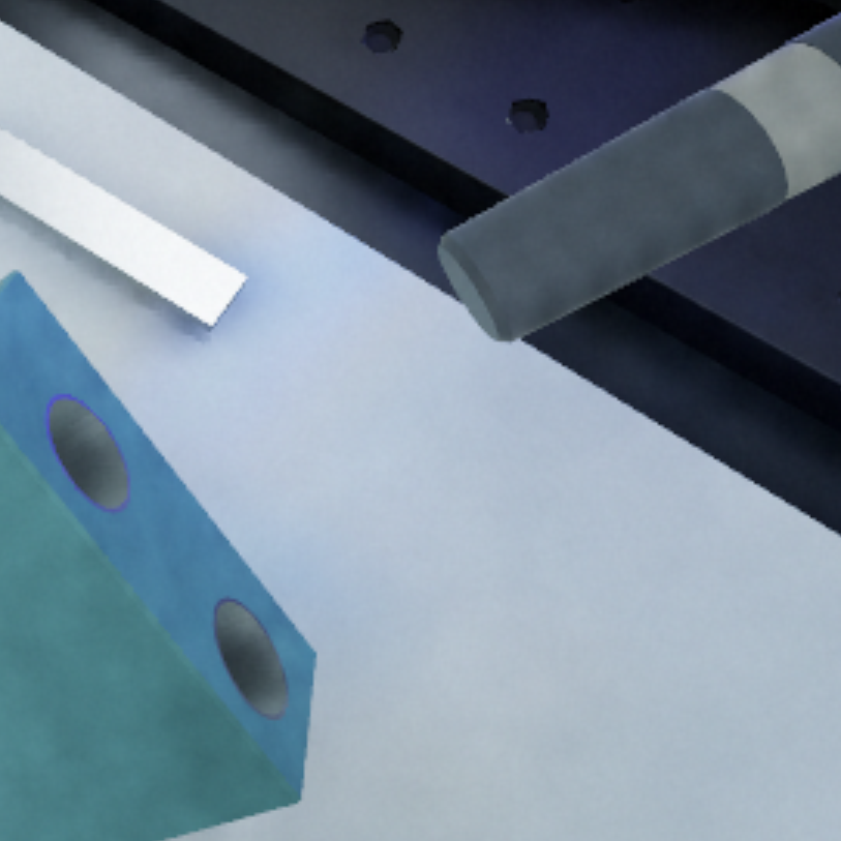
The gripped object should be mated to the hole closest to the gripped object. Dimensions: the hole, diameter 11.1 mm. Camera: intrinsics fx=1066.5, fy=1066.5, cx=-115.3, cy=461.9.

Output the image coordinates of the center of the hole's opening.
[89, 452]
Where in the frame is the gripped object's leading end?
[467, 293]
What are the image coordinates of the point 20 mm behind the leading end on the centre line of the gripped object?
[770, 131]
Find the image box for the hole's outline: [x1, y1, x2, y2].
[48, 398, 127, 508]
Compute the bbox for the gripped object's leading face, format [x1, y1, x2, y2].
[433, 239, 502, 348]
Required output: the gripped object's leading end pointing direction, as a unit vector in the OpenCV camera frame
[-0.81, 0.48, 0.35]
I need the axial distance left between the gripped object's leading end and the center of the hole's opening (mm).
32.7 mm
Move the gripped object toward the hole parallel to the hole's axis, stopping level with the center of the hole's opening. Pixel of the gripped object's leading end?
[106, 486]
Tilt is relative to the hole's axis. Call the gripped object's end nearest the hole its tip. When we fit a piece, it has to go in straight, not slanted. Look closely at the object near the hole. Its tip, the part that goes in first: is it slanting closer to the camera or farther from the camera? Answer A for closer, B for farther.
A
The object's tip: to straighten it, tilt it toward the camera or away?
Away, by 16°.
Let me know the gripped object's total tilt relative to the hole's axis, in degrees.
16°
